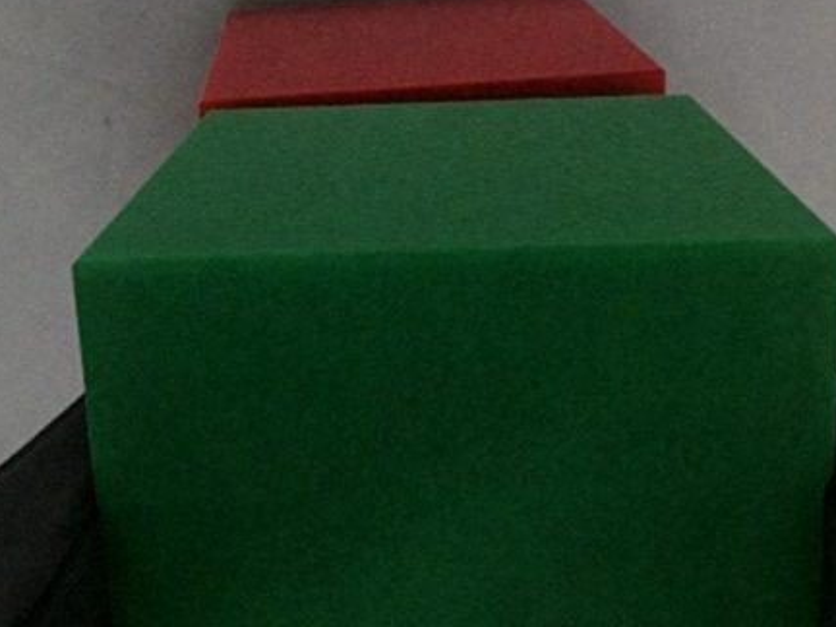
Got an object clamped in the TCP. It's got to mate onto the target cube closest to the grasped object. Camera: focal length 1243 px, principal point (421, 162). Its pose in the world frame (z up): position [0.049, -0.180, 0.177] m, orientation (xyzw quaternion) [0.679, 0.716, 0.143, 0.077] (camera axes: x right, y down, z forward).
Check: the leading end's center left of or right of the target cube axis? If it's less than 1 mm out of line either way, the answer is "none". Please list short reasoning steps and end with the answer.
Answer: Leading end at (455, 328), target cube at (445, 301)
Gap along the axis ≈ 5.7 mm
Pushed straight on, it lands at (450, 306)
Its miss has a component of 3.6 px right
Scale that way ≈ 8.9 px/mm
Offset = 3.6 / 8.9 = 0.4 mm
So: none
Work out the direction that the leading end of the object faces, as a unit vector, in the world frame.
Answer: [0.07, 0.10, -0.99]
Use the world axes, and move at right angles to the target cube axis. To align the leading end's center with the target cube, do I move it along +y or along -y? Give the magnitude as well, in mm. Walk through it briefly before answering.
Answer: Move right ≈ -0.4 mm, along [-0.29, 0.96, 0.00]
Move farther from the camera ≈ -0.7 mm, along [0.96, 0.29, 0.00]
y: -0.4 × 0.96 + -0.7 × 0.29 = -0.6 mm
So: 0.6 mm -y
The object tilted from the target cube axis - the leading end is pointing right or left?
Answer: Right
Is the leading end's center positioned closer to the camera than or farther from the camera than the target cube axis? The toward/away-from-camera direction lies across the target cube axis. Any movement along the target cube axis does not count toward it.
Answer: Farther
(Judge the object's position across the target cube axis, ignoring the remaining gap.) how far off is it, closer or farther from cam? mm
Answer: farther, 0.7 mm
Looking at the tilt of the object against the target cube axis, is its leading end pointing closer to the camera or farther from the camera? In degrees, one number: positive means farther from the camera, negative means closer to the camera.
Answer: 5
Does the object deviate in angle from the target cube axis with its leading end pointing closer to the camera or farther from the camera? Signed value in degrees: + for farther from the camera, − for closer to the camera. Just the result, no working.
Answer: 5
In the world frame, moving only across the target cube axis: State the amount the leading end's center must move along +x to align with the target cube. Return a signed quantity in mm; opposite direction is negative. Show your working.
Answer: Move right ≈ -0.4 mm, along [-0.29, 0.96, 0.00]
Move farther from the camera ≈ -0.7 mm, along [0.96, 0.29, 0.00]
x: -0.4 × -0.29 + -0.7 × 0.96 = -0.6 mm
So: -0.6
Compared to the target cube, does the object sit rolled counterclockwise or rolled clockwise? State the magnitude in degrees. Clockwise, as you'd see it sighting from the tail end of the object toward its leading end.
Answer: 1 degree clockwise
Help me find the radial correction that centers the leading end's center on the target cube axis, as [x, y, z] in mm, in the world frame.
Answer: [-0.6, -0.6, 0.0]
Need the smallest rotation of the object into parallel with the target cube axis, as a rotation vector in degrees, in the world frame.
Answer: [-6, 4, 0]
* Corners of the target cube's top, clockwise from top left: (194, 100), (669, 68), (663, 476), (239, 514)
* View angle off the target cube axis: 25 degrees
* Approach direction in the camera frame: [-0.08, -0.31, 0.95]
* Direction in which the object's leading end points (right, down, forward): [0.01, -0.24, 0.97]
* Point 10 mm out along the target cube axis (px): (454, 341)
